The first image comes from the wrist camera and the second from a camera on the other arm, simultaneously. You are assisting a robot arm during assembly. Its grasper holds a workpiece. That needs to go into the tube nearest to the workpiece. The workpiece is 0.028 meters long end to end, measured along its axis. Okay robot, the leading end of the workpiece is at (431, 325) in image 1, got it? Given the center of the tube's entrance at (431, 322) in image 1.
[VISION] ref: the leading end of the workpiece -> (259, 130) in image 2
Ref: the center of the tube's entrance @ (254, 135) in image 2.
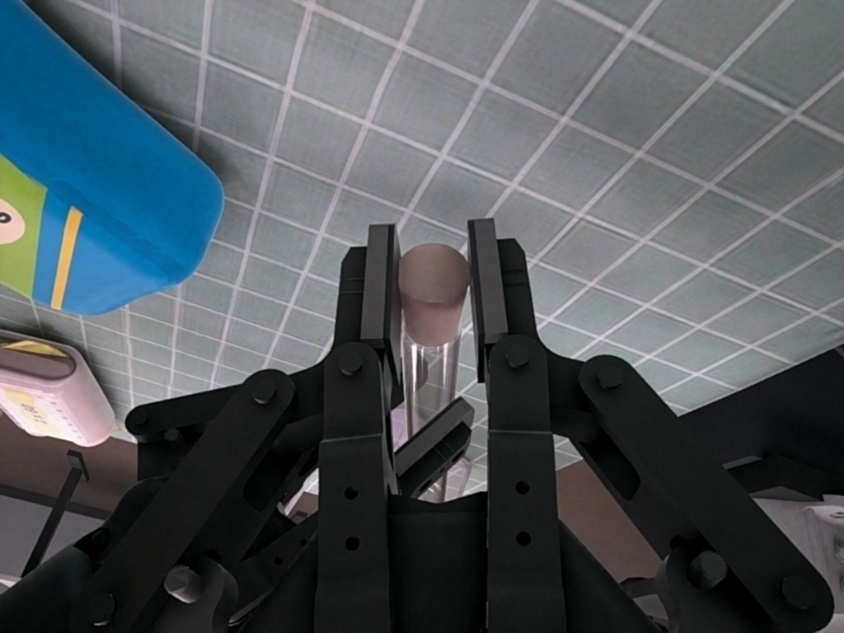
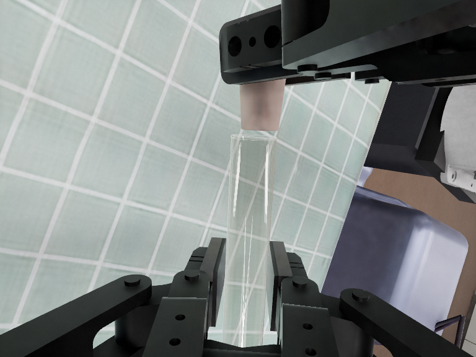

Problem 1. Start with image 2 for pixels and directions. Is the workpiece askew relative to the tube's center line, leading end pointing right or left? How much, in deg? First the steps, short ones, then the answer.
Leading end at (259, 130)
10 mm back along its center line: (261, 105)
If it were straight, that would be at (261, 105)
The difference has a component of 0.2 px left
At about 2.47 px/mm, that's 0.2 / 2.47 = 0.1 mm
Its rear end leans asin(0.1 / 10) = 1° that way, so its leading end points right
So: right, 1°
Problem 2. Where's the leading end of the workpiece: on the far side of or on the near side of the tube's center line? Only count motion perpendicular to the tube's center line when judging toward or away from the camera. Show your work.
Image 2: leading end at (259, 130), tube at (254, 135)
Image 1: leading end at (431, 325), tube at (431, 322)
Let g be the gap along the axis, d the offset away from image 2's camera, and s the offset to the right in image 2
s ≈ 2.2 mm
In image 2 it looks 2.4 mm out along the axis: 1.0 g + 0.05 d = 2.4
In image 1 it looks 0.2 mm across the axis (right is positive): 0.74 d + 0.67 s = 0.2
Solving: g = 2.5 mm, d = -1.7 mm
So: near side
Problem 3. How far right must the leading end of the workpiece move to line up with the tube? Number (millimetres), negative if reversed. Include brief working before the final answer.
Leading end at (259, 130), tube at (254, 135)
Gap along the axis ≈ 2.5 mm
Pushed straight in, it lands at (259, 136)
Its miss has a component of 5.4 px right
Scale that way ≈ 2.41 px/mm
Offset = 5.4 / 2.41 = 2.2 mm
So: -2.2
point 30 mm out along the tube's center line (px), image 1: (432, 263)
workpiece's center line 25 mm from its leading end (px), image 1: (433, 276)
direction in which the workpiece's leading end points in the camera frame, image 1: [0.00, 0.53, 0.85]
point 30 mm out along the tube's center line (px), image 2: (258, 60)
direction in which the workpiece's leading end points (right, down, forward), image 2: [-0.04, 0.99, 0.17]
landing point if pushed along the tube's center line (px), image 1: (431, 330)
